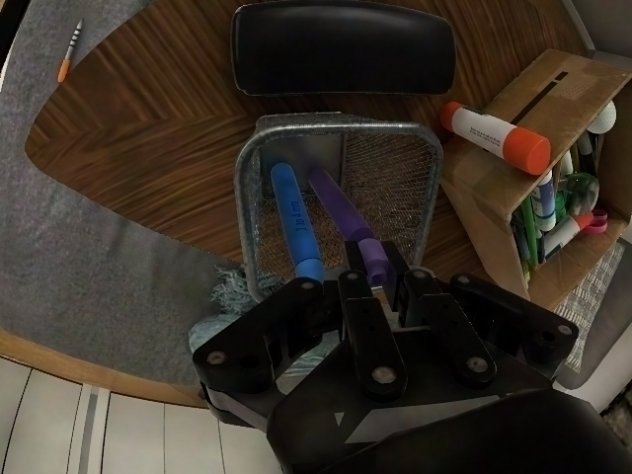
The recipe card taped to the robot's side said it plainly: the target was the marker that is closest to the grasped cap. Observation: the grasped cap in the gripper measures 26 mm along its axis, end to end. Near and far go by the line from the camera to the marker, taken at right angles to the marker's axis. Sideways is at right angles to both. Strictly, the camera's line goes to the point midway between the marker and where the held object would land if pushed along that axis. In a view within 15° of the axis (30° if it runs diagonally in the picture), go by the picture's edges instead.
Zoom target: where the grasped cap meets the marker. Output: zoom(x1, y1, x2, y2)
zoom(310, 210, 410, 310)
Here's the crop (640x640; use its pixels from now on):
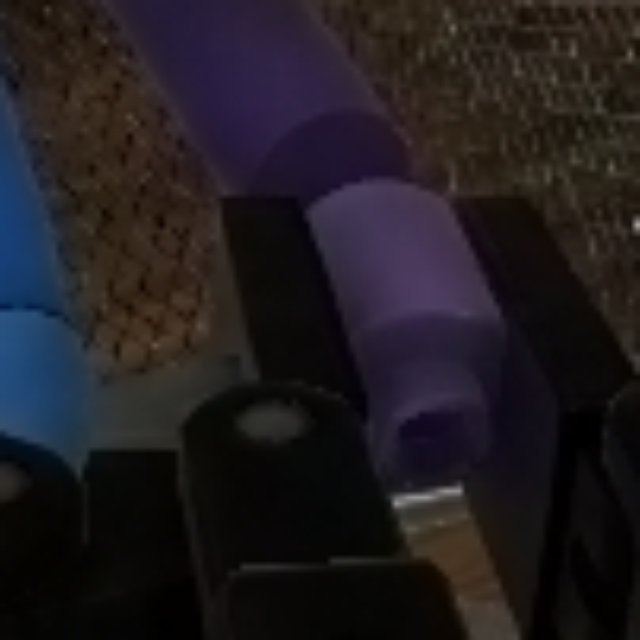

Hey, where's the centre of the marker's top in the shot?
(330, 184)

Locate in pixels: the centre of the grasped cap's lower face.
(374, 256)

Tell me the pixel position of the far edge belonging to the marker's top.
(366, 238)

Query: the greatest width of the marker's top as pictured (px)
175 px

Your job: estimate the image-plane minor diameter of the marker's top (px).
132 px

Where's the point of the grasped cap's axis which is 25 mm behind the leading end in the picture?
(429, 436)

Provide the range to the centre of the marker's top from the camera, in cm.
18.1 cm

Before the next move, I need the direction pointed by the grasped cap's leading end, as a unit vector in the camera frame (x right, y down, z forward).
[-0.03, -0.50, 0.86]

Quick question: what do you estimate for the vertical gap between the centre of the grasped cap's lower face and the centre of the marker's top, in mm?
11 mm

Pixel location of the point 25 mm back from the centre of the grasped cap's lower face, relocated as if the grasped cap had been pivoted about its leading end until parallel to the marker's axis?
(497, 446)

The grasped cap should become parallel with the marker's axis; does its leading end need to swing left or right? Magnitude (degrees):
Left, 9°

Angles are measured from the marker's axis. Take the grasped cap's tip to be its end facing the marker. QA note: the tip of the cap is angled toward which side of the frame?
Right

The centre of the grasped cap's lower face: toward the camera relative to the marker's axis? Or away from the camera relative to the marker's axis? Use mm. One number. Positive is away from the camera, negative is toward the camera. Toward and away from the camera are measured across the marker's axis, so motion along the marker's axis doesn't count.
-1

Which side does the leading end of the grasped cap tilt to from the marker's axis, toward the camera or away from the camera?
Away

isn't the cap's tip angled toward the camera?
no

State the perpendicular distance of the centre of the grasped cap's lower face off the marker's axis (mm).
1 mm
